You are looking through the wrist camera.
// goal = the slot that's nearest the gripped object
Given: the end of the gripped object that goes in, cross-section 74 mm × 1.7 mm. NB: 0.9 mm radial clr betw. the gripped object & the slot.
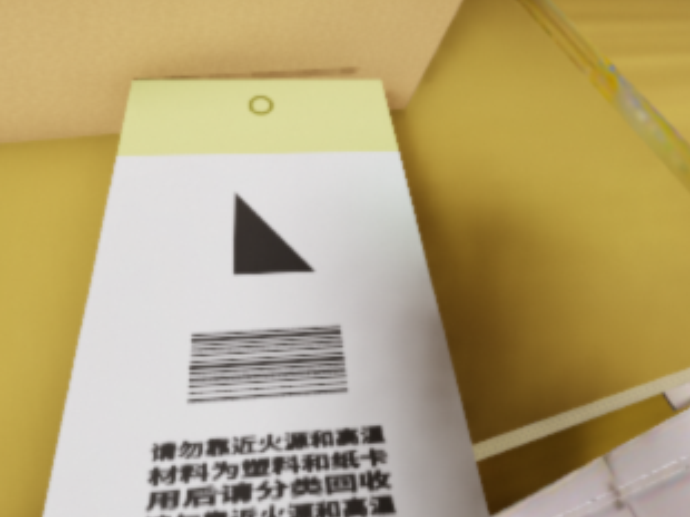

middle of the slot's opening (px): [254, 76]
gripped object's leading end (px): [260, 80]
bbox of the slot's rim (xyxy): [132, 66, 360, 86]
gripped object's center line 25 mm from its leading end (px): [262, 152]
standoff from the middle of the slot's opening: 10 mm
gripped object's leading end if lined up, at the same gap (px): [262, 99]
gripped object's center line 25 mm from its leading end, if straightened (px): [282, 149]
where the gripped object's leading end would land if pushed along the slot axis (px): [252, 56]

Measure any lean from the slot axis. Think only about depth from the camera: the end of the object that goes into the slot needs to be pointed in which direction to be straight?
Toward the camera

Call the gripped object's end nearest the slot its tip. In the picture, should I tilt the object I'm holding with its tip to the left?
Yes

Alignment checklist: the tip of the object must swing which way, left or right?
left

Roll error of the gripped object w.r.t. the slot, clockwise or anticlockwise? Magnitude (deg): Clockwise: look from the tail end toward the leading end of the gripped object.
anticlockwise, 9.4°

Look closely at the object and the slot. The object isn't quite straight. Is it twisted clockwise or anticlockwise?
anticlockwise

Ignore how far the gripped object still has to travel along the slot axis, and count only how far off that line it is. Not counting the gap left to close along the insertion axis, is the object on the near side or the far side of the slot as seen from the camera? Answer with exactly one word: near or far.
near
